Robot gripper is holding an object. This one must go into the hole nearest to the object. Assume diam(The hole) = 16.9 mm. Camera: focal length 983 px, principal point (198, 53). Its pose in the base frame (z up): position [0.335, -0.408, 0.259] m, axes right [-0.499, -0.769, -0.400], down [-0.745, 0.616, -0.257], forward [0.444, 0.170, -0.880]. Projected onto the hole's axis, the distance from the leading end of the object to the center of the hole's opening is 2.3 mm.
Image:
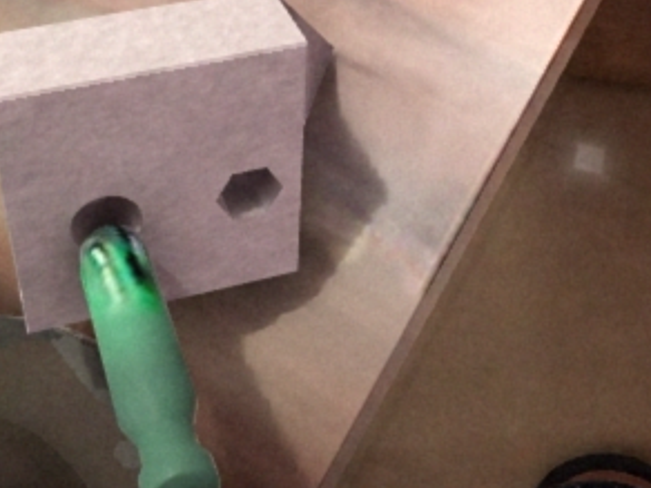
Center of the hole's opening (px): (106, 224)
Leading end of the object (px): (108, 241)
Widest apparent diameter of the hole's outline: 75 px
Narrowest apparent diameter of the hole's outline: 54 px
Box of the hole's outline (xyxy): [69, 195, 142, 252]
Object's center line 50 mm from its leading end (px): (163, 423)
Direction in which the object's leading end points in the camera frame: [-0.28, -0.52, 0.81]
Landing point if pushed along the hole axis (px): (106, 234)
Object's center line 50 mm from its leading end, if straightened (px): (161, 426)

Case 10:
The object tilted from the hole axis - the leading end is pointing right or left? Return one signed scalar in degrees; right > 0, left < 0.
-1

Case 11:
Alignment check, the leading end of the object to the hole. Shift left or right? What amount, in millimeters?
Right, 1 mm

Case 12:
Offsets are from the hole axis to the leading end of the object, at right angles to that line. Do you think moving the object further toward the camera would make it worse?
No

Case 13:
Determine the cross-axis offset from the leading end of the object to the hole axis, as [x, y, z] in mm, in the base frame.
[1.1, -2.0, 2.1]

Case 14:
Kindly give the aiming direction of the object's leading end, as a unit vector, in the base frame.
[0.88, 0.03, -0.47]

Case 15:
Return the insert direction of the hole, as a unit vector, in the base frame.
[0.89, 0.01, -0.46]

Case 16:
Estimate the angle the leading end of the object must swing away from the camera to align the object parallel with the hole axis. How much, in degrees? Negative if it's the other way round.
-1
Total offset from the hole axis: 3 mm
